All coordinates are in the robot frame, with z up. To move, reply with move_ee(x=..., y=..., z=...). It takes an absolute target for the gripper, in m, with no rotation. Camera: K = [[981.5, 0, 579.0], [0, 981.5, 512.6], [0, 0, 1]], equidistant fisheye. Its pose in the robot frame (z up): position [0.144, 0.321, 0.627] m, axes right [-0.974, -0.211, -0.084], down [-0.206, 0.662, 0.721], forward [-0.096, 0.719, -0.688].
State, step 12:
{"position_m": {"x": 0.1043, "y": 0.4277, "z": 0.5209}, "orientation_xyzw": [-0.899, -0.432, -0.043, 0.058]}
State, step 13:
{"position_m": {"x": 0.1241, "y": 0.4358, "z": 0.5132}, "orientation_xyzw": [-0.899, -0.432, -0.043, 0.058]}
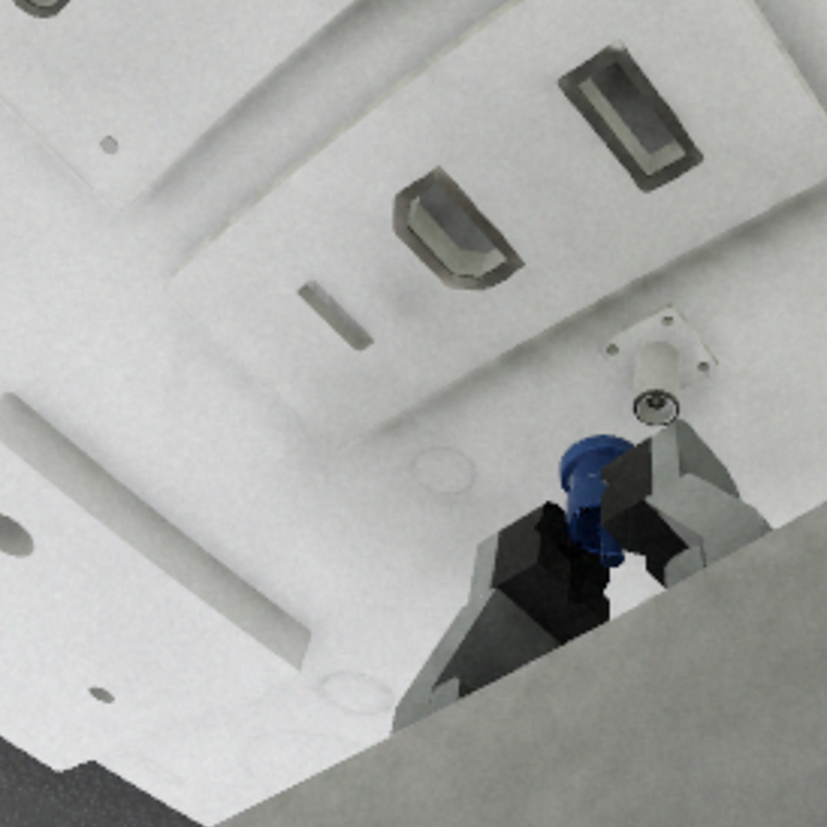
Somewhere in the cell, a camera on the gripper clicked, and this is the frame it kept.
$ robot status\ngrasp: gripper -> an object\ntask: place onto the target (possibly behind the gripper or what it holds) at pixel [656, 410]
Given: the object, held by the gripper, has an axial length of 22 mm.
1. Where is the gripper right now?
{"x": 0.1241, "y": 0.4358, "z": 0.5132}

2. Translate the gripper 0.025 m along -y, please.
move_ee(x=0.1241, y=0.4108, z=0.5132)

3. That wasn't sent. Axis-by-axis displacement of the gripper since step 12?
{"x": 0.0198, "y": 0.0081, "z": -0.0077}
